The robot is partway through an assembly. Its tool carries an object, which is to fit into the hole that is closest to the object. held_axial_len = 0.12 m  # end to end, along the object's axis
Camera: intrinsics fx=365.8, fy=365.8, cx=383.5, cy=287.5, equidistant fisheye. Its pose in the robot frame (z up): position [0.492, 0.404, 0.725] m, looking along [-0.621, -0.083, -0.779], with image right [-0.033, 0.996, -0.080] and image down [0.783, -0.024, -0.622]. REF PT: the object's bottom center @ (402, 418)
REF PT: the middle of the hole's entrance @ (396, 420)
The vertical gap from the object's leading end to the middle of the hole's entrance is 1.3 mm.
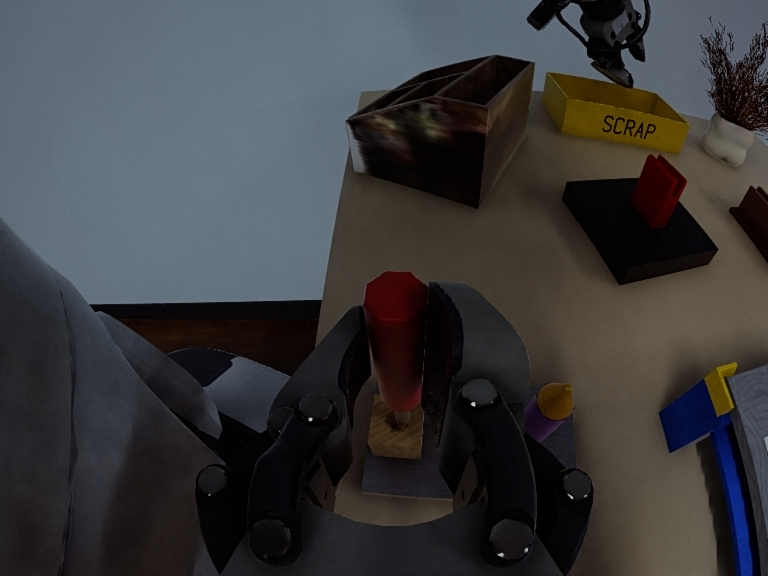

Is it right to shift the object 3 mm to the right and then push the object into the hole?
No. That move goes the wrong way. Shift the object 3 mm to the left. Then slide it straight in.
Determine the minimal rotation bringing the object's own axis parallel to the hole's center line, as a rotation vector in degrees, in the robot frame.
[1, -1, 0]
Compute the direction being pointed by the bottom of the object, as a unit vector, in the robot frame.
[-0.02, -0.02, -1.00]
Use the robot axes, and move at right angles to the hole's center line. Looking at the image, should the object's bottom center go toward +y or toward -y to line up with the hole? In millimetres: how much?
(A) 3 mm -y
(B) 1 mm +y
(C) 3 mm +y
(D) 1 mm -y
A
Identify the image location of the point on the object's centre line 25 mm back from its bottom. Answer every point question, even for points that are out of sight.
(402, 404)
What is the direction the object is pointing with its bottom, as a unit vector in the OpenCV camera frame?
[0.06, 0.60, 0.80]
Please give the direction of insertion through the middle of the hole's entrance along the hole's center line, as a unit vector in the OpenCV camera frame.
[0.08, 0.62, 0.78]
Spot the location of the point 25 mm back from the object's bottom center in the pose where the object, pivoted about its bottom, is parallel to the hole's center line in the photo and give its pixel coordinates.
(401, 403)
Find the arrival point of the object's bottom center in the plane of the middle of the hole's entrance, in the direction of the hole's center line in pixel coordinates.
(402, 419)
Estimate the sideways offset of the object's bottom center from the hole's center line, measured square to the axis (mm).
3
